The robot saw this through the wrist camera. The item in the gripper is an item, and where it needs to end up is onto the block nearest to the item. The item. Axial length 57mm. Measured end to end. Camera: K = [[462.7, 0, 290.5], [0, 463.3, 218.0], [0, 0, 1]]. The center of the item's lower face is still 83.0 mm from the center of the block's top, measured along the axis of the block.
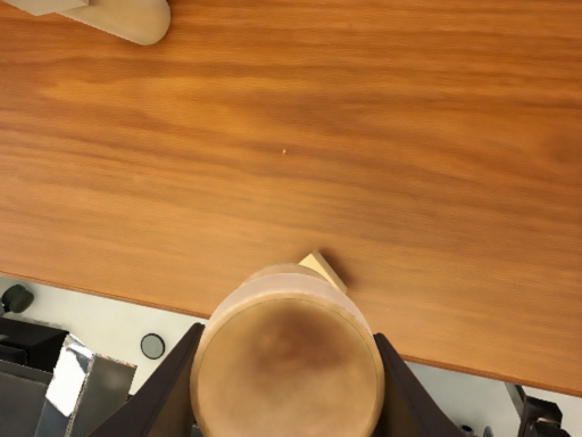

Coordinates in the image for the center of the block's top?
[307, 290]
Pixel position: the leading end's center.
[286, 319]
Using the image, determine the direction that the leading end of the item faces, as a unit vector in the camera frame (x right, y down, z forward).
[-0.02, -0.07, 1.00]
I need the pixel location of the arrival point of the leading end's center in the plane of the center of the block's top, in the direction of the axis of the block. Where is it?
[326, 273]
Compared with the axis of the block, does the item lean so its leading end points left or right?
left
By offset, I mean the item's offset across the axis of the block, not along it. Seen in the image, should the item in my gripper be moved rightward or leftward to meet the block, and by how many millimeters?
Leftward, 10.2 mm
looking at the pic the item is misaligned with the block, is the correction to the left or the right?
to the left
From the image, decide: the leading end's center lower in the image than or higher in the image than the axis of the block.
higher
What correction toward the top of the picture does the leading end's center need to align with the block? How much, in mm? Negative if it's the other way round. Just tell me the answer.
-9.5
